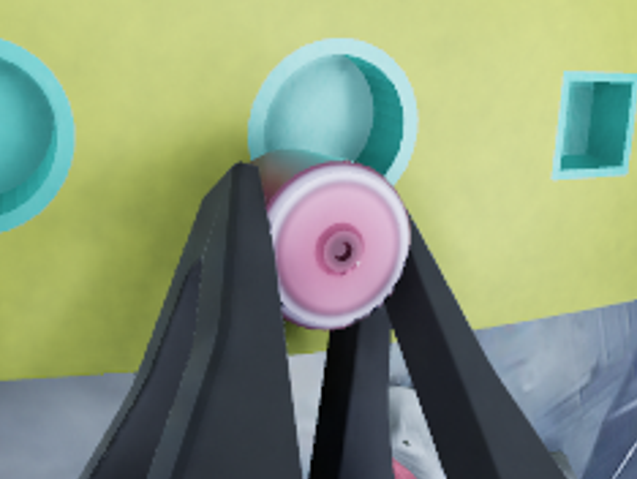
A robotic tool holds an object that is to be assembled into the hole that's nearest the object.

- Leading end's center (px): (288, 224)
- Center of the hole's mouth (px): (336, 130)
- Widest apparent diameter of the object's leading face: 152 px
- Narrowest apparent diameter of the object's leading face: 137 px
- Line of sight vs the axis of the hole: 26.4°
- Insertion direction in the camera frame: [-0.31, -0.21, 0.93]
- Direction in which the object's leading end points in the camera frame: [-0.34, -0.09, 0.93]
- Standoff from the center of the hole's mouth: 5 mm
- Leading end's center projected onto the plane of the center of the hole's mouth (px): (279, 215)

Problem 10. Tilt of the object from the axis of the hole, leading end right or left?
Left

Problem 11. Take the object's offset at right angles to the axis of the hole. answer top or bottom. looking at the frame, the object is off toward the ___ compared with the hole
bottom

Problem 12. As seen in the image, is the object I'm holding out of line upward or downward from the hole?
downward

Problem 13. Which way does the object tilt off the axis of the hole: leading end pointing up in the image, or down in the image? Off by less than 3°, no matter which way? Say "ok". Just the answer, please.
Down
